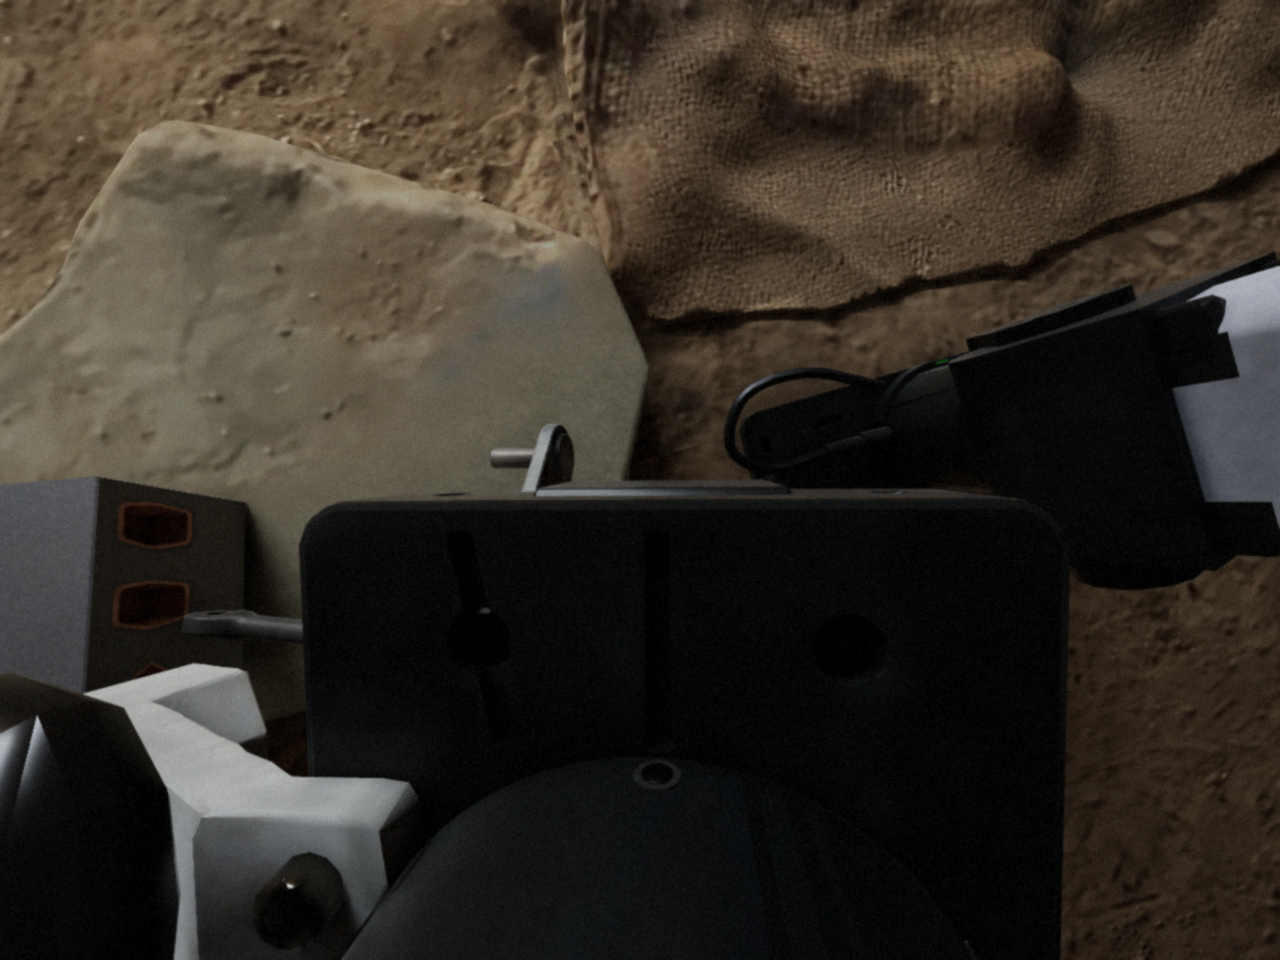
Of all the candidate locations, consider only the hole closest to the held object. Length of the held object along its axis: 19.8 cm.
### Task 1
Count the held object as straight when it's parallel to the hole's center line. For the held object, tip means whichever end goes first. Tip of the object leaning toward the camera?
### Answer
No

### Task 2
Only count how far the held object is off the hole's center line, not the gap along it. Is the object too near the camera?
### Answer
No

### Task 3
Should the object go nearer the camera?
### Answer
Yes

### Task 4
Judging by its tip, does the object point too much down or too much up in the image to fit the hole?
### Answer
up

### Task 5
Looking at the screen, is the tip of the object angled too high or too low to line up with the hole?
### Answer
Too high

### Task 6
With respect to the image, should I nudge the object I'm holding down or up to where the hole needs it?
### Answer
up

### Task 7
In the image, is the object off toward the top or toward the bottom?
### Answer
Bottom
